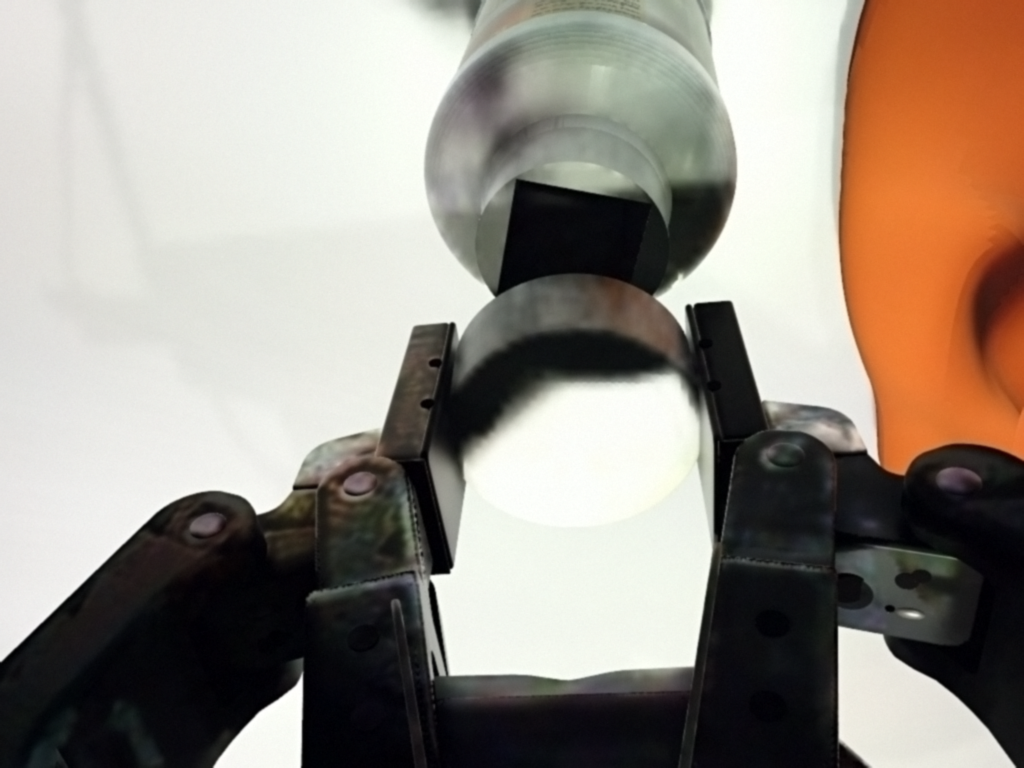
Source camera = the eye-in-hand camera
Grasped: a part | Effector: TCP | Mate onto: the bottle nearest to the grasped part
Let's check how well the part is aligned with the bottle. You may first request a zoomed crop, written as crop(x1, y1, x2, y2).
crop(320, 0, 940, 620)
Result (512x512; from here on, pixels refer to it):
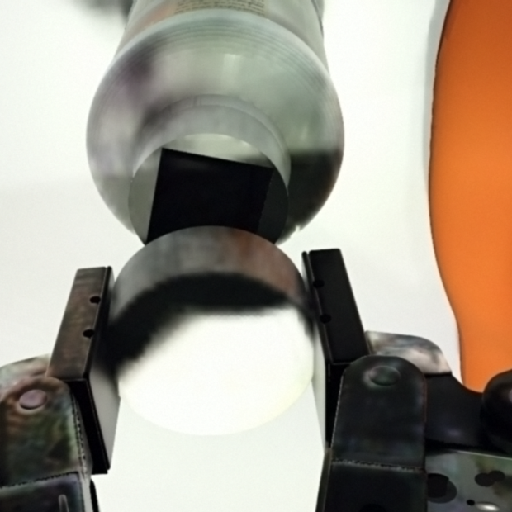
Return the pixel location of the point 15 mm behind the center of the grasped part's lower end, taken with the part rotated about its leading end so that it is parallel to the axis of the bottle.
(204, 361)
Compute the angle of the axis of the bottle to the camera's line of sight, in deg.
30 degrees
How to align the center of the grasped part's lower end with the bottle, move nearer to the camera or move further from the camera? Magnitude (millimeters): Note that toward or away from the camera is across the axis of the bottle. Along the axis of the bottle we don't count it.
nearer, 18.6 mm
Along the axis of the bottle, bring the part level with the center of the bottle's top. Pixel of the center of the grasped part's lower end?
(210, 287)
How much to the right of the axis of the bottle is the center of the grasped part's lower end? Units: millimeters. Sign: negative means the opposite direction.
+1.9
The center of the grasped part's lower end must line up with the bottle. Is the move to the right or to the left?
left
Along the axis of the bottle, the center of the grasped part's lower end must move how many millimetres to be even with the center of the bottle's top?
8.2 mm
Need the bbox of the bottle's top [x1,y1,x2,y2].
[128, 133, 289, 274]
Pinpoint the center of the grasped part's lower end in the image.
(208, 311)
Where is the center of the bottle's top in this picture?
(207, 208)
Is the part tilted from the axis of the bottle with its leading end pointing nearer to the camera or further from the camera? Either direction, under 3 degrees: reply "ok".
ok
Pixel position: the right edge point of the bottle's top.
(288, 214)
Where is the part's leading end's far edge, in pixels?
(201, 384)
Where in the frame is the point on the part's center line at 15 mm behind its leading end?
(210, 360)
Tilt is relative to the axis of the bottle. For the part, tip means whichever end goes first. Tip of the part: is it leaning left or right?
Left.
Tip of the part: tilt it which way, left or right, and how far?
4° to the right
